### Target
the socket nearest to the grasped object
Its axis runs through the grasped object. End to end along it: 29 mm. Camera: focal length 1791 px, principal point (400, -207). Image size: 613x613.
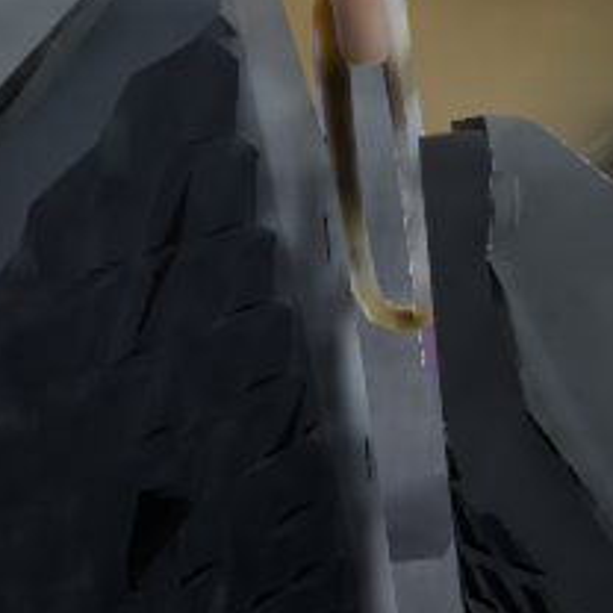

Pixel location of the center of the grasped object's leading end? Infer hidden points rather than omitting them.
(406, 326)
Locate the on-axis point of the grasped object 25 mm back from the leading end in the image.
(364, 23)
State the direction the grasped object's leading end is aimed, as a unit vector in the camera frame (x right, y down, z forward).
[0.06, 0.65, 0.76]
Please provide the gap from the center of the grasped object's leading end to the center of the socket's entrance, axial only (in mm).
13.1 mm
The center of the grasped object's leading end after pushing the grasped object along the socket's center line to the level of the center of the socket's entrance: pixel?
(418, 434)
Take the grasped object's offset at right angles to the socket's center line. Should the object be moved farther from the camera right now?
No
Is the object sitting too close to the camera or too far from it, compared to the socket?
Too far
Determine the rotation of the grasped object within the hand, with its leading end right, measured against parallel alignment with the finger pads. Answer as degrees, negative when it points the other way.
-0.9
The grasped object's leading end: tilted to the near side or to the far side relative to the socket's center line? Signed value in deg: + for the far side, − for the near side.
-0.3
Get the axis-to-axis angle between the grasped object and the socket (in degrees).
0.6°
